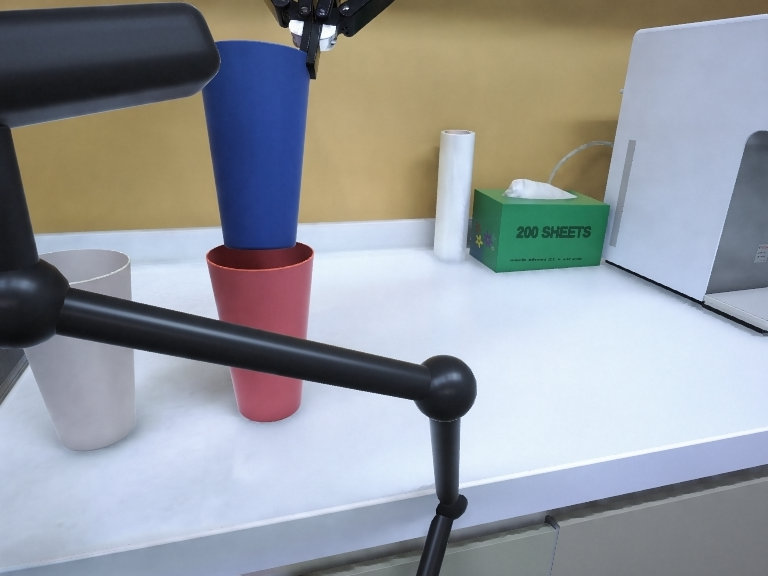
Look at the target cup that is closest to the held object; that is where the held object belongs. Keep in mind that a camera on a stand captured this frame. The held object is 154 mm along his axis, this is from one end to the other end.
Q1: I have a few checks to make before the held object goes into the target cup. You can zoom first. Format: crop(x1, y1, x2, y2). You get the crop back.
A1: crop(90, 30, 420, 360)
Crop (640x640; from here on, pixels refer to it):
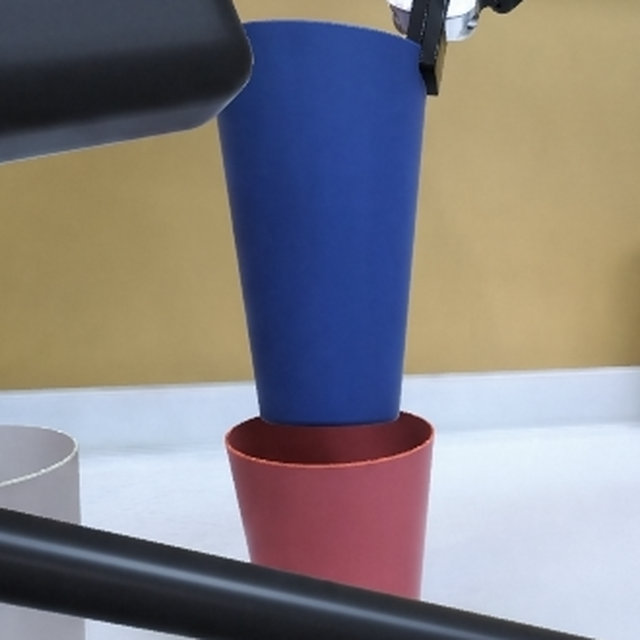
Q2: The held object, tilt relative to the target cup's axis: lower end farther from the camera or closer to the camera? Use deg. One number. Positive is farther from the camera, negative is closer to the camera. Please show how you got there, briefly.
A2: If it were straight, the held object would be seen about 74° from end-on
It's seen about 85° from end-on
Its rear end leans 85 - 74 = 11° farther from the camera, so its lower end points closer to the camera
=> -11
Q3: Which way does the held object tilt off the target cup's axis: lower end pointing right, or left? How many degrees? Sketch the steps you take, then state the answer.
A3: Lower end at x=331, y=420
50 mm back along its center line: x=327, y=306
If it were straight, that would be at x=324, y=307
The difference has a component of 3.6 px right
At about 2.39 px/mm, that's 3.6 / 2.39 = 1.5 mm
Its rear end leans asin(1.5 / 50) = 2° that way, so its lower end points left
=> left, 2°
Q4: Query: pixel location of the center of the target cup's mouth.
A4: x=331, y=433
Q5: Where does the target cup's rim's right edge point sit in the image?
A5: x=432, y=429
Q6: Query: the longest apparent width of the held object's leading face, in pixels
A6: 137 px
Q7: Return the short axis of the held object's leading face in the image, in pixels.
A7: 12 px
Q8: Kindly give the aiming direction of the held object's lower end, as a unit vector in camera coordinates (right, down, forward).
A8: [-0.01, 0.99, 0.17]
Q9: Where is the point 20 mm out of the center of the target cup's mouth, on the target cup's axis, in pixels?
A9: x=329, y=389
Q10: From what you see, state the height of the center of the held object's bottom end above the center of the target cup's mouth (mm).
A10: 5.8 mm
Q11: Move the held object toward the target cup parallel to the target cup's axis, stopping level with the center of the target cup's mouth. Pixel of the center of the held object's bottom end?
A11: x=331, y=433
